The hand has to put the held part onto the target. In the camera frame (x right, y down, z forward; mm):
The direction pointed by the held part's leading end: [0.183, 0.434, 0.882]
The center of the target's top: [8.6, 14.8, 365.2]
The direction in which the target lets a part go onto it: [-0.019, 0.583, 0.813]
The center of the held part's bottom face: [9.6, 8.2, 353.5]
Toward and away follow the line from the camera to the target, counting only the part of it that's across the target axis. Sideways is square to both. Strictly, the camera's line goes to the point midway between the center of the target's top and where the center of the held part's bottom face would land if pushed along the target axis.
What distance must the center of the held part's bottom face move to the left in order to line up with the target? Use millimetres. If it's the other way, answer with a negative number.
0.9
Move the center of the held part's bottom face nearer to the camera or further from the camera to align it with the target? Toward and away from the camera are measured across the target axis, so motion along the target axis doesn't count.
Further
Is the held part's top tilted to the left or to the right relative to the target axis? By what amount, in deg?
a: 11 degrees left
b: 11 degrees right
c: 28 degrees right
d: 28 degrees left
a
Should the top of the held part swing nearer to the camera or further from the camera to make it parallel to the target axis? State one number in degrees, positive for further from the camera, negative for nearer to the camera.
10
